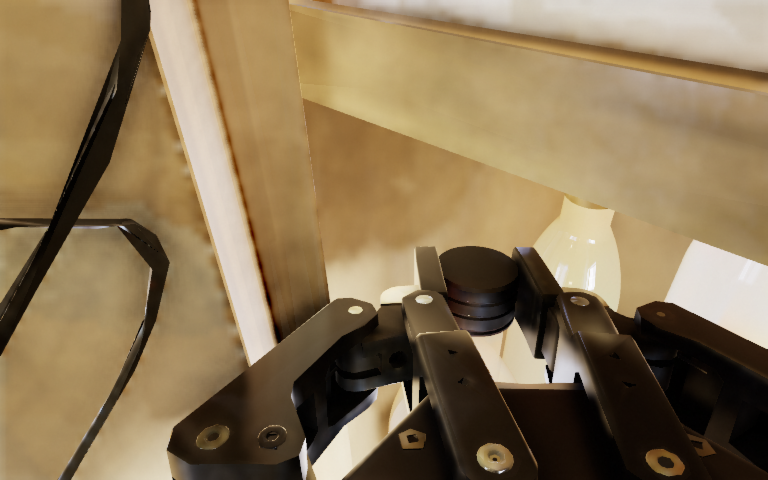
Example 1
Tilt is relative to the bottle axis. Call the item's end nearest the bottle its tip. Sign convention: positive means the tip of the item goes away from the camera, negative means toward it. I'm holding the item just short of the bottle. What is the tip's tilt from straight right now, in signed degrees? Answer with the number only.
-8

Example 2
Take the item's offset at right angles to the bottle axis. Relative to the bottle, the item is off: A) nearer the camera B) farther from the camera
A
